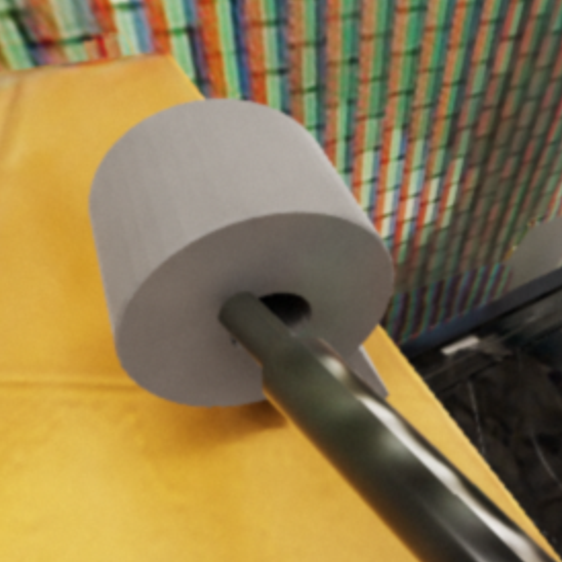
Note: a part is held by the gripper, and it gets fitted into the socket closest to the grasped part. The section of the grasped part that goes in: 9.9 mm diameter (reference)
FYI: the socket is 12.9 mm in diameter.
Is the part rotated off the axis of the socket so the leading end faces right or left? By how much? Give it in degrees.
Left, 17.8°
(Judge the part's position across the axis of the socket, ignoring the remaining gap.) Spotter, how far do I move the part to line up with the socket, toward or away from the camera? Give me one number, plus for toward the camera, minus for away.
-7.6 mm
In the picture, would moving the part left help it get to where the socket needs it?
No
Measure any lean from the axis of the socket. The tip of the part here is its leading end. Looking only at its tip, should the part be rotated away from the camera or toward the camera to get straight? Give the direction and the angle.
Away from the camera, 1.8°
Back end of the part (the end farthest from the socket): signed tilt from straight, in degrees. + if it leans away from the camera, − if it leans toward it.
1.8°
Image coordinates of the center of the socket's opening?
(271, 323)
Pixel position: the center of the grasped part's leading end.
(237, 309)
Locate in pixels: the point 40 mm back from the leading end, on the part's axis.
(451, 527)
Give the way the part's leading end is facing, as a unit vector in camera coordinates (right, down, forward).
[-0.70, -0.58, 0.43]
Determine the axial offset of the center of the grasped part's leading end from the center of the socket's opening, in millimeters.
1.6 mm
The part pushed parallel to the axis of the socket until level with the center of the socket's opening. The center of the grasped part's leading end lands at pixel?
(234, 301)
